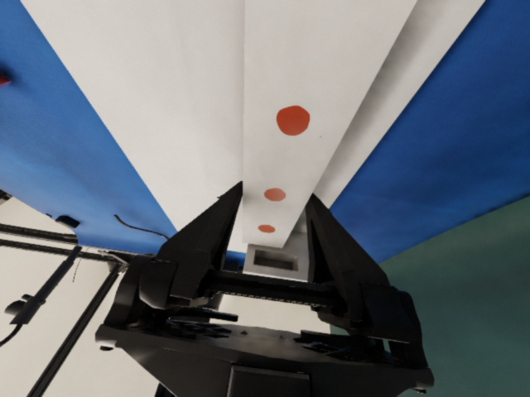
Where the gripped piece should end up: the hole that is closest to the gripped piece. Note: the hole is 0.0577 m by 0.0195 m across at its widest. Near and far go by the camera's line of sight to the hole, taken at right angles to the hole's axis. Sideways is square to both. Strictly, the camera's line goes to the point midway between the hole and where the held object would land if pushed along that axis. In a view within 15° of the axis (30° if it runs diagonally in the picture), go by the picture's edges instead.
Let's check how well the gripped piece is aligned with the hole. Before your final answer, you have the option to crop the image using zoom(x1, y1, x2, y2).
zoom(130, 100, 360, 330)
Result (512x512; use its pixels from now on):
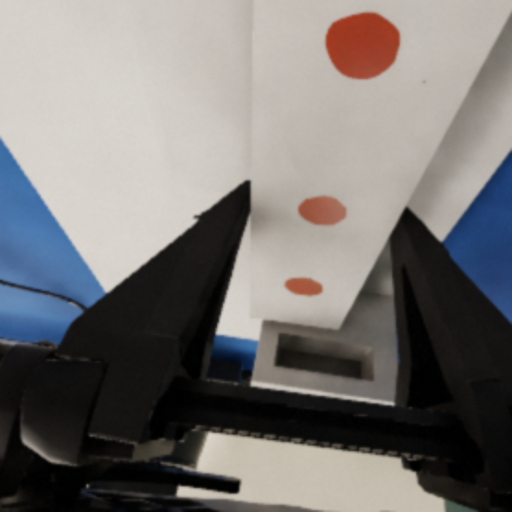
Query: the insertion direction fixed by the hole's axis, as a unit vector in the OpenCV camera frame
[-0.13, 0.61, 0.78]
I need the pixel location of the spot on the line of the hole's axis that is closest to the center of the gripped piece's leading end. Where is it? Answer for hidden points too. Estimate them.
x=326, y=354
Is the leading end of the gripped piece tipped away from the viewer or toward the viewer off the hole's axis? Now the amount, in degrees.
1 deg away
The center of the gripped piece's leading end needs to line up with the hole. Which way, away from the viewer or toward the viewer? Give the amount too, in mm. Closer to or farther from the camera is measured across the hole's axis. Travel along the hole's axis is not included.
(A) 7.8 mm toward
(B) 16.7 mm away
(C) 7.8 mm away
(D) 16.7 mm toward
D
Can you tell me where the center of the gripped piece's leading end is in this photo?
x=295, y=311
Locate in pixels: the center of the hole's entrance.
x=325, y=356
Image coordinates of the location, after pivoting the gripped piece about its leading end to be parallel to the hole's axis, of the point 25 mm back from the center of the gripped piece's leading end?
x=300, y=293
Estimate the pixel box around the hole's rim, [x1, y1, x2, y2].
[273, 332, 373, 381]
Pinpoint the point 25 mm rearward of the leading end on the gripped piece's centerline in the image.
x=300, y=293
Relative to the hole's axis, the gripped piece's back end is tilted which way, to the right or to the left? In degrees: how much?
1 deg left
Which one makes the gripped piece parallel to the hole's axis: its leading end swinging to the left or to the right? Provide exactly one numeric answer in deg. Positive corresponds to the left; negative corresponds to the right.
1
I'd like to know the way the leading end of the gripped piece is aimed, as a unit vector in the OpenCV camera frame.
[-0.12, 0.61, 0.79]
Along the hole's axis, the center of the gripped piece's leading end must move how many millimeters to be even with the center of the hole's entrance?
Hard to tell at this size: roughly 0 to 7 mm. A closer look would settle it.
